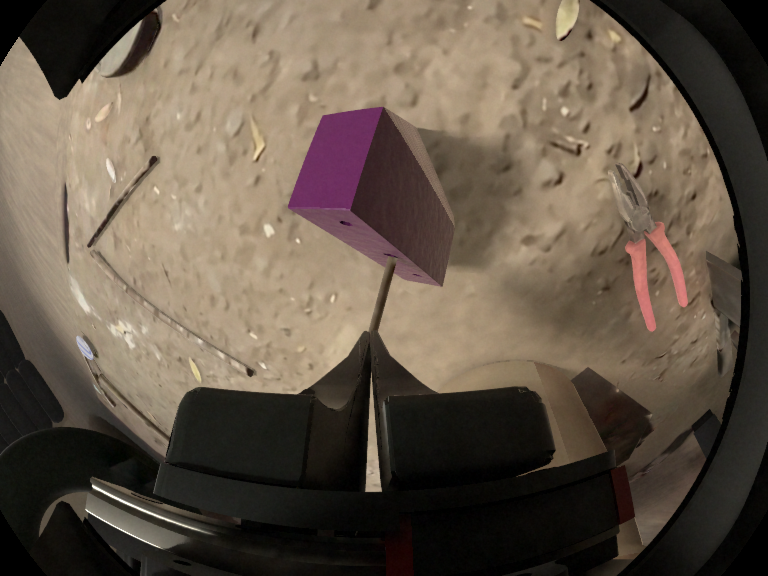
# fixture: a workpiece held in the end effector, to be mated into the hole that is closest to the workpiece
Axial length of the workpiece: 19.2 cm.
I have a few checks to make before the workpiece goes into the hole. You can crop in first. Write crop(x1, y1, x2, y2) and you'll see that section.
crop(330, 230, 430, 330)
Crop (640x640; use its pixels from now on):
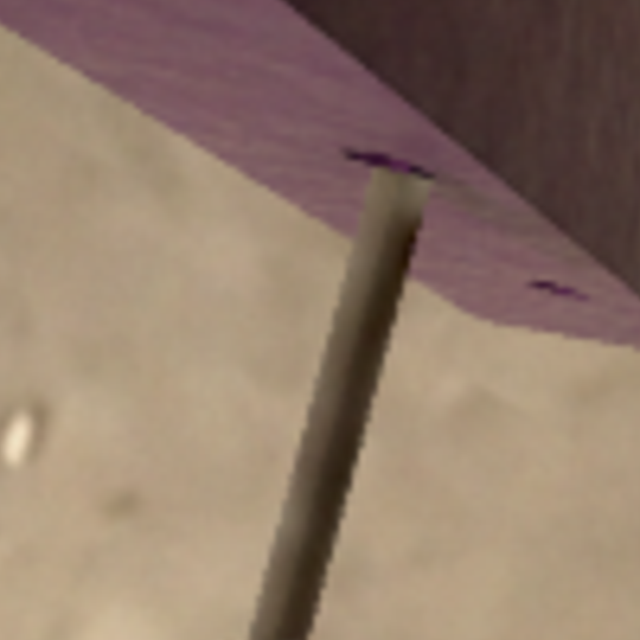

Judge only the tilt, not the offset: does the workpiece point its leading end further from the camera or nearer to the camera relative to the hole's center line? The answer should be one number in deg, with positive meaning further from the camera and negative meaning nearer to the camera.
-9

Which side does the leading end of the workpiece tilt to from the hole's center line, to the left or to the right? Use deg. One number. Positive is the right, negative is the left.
1

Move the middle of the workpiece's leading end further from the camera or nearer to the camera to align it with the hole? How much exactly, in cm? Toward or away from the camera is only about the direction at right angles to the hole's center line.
Unclear from this view: probably between 0.6 cm nearer and 0.5 cm further. I'd look again from closer, or from another side.
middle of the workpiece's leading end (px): (404, 174)
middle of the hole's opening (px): (381, 162)
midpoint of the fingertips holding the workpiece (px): (251, 627)
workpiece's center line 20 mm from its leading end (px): (337, 421)
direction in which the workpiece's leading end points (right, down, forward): [0.26, -0.96, -0.05]
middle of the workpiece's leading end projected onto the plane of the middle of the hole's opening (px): (407, 162)
